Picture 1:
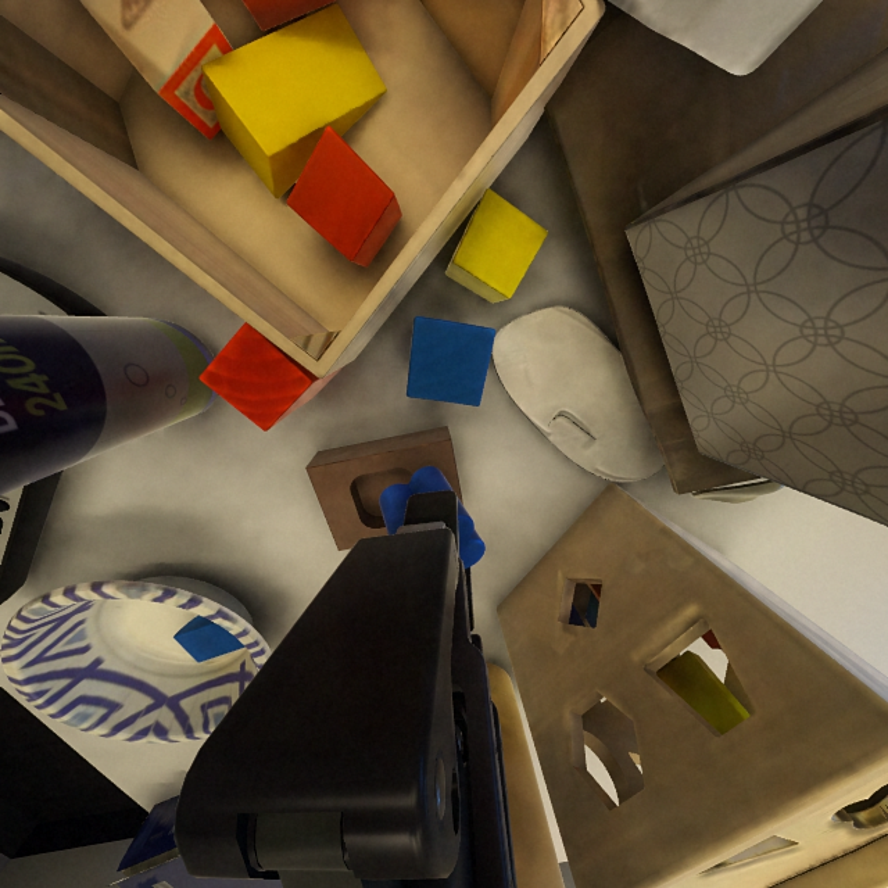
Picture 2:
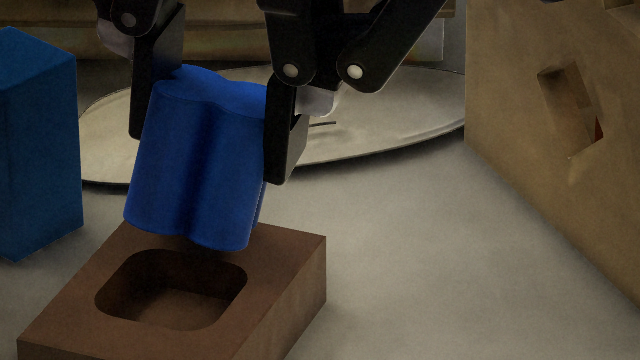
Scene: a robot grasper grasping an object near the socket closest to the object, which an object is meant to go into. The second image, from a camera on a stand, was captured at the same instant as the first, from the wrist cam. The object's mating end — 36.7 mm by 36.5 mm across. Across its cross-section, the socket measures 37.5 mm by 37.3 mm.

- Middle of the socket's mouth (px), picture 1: (387, 499)
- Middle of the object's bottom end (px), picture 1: (418, 500)
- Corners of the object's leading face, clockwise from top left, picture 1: (372, 495), (434, 459), (457, 504), (402, 537)
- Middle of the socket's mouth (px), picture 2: (171, 288)
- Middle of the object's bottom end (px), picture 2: (190, 221)
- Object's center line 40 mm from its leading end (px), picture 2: (220, 90)
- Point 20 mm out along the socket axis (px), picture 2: (169, 228)
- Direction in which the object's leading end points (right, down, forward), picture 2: [-0.22, 0.92, 0.31]
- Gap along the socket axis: 11.2 mm
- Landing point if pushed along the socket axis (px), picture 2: (191, 254)
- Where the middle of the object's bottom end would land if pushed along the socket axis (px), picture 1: (417, 489)

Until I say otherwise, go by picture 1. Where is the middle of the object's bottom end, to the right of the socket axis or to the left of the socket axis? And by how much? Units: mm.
Right, 17.3 mm

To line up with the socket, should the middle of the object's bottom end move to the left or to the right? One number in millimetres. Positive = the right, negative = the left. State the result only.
-17.3

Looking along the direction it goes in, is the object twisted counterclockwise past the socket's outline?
Yes.

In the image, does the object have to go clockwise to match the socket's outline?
Yes.

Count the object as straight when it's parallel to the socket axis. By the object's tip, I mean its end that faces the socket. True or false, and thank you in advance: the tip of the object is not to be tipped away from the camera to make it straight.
False

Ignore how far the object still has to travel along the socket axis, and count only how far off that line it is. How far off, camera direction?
7.5 mm too close to the camera.

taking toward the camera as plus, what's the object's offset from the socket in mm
+7.5 mm

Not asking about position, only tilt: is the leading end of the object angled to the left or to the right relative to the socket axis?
Left

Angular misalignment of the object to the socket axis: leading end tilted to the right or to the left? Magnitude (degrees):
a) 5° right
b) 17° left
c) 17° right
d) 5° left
b
